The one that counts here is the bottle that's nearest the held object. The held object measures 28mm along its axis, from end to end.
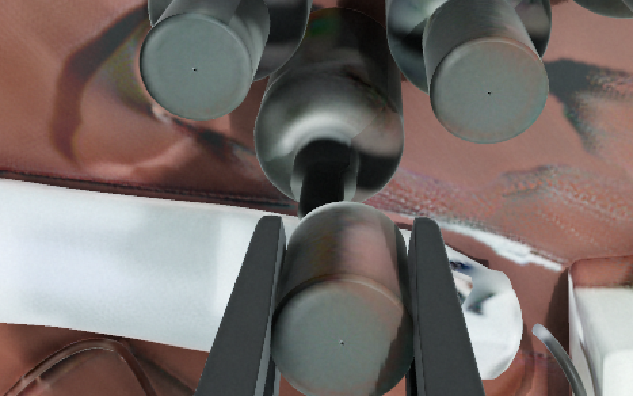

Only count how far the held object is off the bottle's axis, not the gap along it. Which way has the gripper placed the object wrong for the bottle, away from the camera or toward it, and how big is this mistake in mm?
Toward the camera, 5 mm.
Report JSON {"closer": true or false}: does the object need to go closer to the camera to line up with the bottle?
{"closer": false}
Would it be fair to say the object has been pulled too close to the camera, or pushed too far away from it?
pulled
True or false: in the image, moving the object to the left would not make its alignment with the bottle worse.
True
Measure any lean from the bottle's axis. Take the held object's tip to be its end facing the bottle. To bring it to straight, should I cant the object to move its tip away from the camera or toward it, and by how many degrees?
Tip toward the camera, 9°
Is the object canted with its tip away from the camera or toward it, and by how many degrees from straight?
Tip away from the camera, 9°
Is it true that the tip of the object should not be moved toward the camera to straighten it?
No
